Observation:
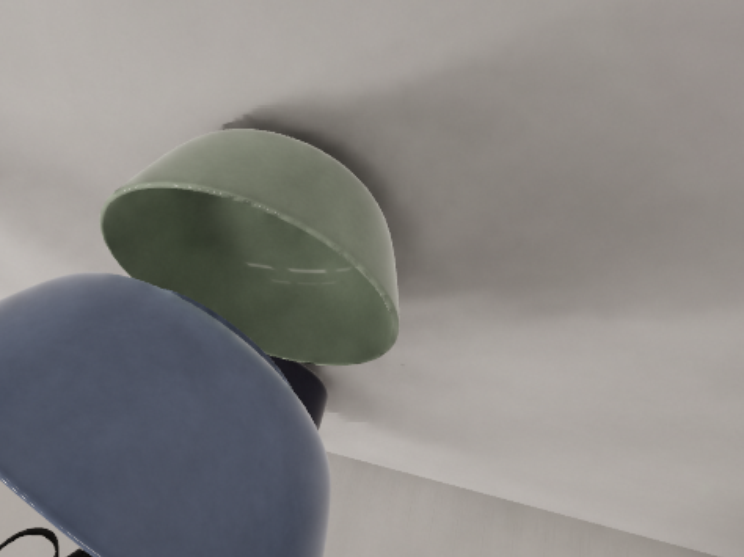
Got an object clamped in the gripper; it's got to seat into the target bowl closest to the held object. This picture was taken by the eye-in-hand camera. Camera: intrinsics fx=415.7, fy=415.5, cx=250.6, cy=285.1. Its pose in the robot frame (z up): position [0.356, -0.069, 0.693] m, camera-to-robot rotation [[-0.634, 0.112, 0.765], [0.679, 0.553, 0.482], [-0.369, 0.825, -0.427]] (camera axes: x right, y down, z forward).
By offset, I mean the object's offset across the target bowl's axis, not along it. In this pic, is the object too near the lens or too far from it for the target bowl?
Too near

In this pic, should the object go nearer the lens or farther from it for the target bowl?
Farther

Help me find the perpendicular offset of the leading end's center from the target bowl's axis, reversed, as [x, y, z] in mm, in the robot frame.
[17.7, 10.5, 0.0]

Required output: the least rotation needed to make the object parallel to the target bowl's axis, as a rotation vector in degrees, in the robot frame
[-13, -4, 0]

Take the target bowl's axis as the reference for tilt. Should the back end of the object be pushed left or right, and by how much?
Right, 13°

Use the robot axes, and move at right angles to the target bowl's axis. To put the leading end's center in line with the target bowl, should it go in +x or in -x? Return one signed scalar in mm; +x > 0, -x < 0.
17.7

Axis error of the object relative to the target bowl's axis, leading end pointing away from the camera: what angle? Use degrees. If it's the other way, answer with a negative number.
4

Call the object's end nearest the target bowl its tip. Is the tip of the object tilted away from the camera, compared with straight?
Yes
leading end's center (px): (213, 354)
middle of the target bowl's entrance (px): (239, 296)
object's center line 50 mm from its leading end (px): (115, 482)
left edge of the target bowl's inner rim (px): (104, 234)
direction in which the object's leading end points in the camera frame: [0.55, -0.69, 0.47]
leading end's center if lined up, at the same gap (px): (207, 366)
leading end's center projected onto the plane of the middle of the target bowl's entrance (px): (249, 277)
